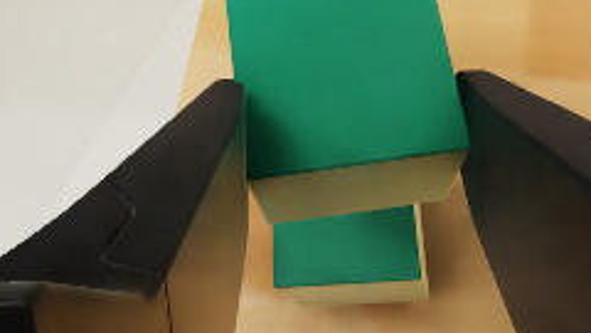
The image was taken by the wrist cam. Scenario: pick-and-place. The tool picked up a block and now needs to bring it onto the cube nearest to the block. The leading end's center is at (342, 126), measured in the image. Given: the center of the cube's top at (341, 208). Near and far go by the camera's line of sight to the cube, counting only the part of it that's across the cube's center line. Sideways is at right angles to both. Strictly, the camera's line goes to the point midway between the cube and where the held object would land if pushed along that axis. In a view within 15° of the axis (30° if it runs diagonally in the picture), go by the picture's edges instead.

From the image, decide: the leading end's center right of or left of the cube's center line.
right
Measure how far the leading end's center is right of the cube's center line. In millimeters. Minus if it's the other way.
7.3
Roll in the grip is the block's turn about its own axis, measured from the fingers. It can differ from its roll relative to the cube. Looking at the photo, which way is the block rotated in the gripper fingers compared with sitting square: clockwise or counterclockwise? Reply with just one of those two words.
counterclockwise
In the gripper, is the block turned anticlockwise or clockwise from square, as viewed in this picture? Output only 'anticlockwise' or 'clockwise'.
anticlockwise
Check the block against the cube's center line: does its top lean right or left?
right
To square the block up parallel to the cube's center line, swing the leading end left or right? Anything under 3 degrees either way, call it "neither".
right
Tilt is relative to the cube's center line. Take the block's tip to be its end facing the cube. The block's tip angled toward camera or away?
away
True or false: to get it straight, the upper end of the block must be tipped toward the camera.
False
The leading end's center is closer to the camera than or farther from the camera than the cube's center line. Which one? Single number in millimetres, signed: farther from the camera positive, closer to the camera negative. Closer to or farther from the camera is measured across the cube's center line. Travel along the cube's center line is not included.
2.7
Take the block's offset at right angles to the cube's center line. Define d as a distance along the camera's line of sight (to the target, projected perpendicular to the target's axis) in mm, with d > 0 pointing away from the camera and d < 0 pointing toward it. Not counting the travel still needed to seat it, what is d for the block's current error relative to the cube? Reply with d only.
2.7
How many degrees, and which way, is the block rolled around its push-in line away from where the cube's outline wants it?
6° counterclockwise.
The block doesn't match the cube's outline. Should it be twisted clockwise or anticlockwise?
clockwise
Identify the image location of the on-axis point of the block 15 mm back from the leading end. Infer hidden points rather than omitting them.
(341, 95)
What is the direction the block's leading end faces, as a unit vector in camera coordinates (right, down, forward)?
[0.09, 0.43, 0.90]
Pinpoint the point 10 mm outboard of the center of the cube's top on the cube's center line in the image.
(333, 196)
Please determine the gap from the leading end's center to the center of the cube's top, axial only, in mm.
33.0
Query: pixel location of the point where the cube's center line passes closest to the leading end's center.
(311, 160)
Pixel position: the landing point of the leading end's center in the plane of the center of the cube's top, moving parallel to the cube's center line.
(366, 180)
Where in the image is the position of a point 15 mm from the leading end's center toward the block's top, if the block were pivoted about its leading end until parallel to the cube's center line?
(327, 93)
